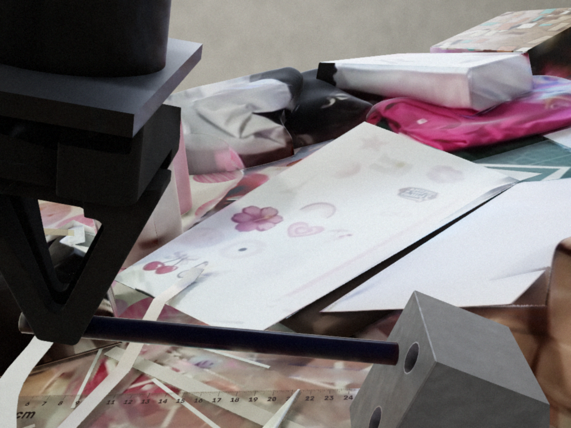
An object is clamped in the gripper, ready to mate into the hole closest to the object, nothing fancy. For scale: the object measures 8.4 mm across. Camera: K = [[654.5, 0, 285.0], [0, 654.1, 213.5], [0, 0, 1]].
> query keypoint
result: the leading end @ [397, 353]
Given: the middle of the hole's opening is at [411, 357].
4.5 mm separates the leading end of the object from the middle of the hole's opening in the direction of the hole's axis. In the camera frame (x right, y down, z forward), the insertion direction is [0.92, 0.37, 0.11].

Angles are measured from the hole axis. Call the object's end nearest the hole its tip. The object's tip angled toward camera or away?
toward
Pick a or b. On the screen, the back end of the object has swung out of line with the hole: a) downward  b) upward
a
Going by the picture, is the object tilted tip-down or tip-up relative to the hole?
tip-up
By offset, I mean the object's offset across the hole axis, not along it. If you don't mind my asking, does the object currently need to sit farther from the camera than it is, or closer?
closer
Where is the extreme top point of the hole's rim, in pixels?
[416, 343]
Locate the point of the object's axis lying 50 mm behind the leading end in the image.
[258, 341]
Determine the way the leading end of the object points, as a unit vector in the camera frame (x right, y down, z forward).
[1.00, 0.09, 0.00]
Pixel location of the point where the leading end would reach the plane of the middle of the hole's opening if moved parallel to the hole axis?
[408, 358]
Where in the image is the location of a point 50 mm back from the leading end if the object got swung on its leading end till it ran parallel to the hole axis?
[268, 304]
